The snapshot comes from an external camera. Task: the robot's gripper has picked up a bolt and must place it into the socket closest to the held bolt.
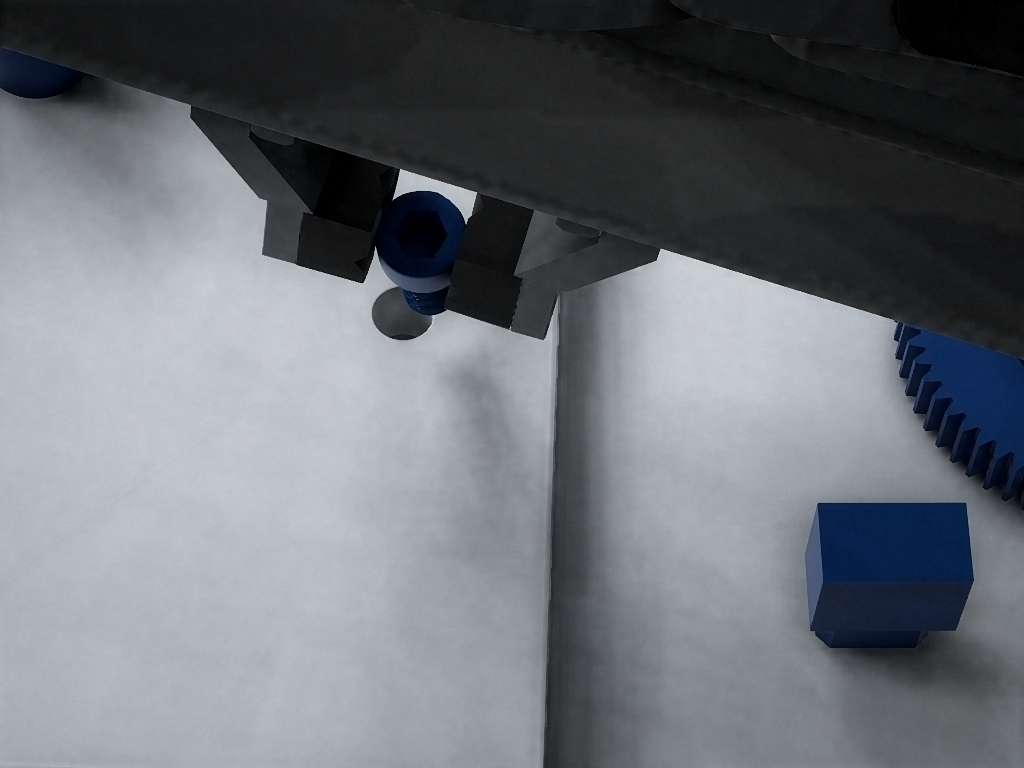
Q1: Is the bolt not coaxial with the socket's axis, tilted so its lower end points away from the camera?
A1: yes
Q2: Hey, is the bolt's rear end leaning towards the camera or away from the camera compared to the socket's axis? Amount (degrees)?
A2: towards, 16 degrees
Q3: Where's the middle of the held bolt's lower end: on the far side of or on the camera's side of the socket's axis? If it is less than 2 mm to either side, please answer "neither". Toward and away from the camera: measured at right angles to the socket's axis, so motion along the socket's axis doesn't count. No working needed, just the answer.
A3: neither
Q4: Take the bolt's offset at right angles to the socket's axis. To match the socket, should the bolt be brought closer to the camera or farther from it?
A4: Farther
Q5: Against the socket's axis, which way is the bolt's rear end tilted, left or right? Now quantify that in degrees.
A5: left, 3 degrees
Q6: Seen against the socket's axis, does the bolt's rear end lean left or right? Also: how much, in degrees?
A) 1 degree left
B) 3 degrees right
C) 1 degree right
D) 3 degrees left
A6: D
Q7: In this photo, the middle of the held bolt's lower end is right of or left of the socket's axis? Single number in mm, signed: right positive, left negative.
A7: +4
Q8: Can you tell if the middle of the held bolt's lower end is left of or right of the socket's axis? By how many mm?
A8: right, 4 mm
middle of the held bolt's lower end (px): (430, 289)
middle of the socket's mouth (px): (403, 312)
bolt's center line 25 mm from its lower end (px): (421, 240)
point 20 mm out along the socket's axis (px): (403, 241)
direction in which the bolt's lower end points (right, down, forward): [0.03, 0.24, 0.97]
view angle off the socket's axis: 31 degrees
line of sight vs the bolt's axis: 16 degrees
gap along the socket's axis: 9 mm
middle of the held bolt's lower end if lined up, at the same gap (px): (403, 280)
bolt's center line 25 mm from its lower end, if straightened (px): (432, 195)
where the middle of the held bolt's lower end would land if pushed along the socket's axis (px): (430, 321)
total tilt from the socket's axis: 16 degrees
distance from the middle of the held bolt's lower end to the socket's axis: 4 mm
